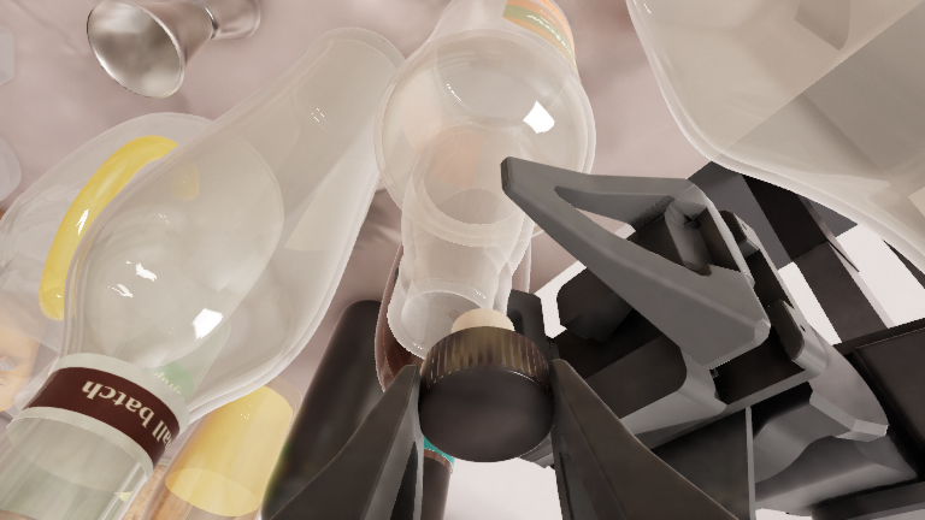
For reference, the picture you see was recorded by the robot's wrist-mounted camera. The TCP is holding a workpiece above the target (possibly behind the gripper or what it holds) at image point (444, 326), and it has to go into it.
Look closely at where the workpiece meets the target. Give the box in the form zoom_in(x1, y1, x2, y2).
zoom_in(340, 220, 600, 480)
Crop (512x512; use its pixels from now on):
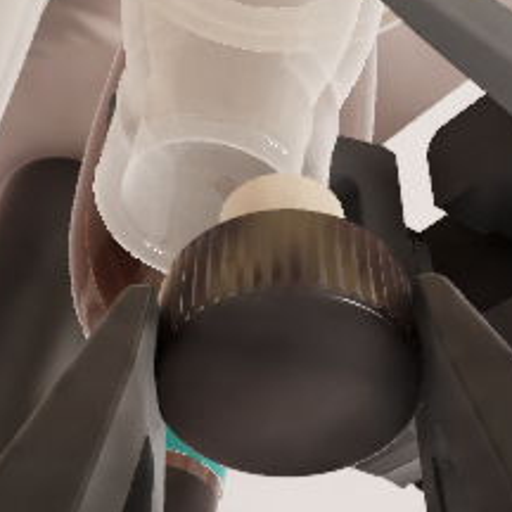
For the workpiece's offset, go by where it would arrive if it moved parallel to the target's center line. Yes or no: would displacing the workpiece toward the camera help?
No
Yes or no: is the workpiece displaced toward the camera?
Yes
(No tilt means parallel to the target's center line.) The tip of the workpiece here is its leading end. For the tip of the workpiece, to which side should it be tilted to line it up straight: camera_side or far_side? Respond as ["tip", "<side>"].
["tip", "camera_side"]
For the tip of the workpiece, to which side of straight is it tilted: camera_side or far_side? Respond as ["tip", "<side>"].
["tip", "far_side"]
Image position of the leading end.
(281, 218)
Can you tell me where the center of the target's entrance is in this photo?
(206, 209)
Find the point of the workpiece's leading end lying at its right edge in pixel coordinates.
(342, 225)
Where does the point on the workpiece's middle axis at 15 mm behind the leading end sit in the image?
(285, 305)
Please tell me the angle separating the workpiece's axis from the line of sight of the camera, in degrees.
39
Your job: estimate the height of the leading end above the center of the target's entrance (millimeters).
2.7
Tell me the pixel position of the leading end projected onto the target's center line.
(203, 224)
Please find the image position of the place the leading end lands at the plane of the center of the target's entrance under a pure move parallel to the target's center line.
(283, 203)
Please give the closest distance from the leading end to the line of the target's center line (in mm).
10.1
